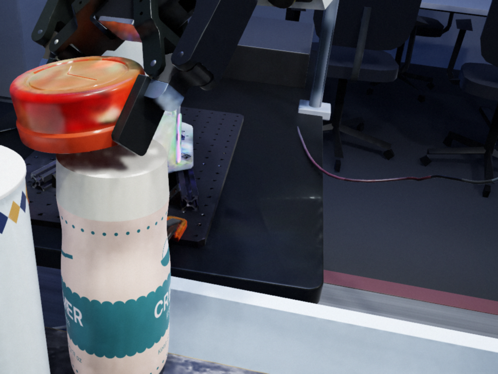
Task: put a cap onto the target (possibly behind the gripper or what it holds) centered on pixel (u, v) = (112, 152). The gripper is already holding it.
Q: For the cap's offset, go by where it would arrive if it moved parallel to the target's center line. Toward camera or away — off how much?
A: 10.0 mm away from the camera.
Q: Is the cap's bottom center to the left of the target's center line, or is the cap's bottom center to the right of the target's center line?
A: left
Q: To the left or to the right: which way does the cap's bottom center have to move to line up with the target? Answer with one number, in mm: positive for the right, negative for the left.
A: +12.1
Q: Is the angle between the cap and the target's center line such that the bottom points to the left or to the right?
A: right
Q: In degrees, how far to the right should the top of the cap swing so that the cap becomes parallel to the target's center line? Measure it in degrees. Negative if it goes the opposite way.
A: +8.4
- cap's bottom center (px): (89, 125)
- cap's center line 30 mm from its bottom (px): (78, 74)
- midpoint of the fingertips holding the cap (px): (72, 147)
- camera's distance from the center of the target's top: 31.5 cm
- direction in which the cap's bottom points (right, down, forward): [0.05, 0.87, 0.50]
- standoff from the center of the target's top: 13.0 mm
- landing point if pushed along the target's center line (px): (90, 145)
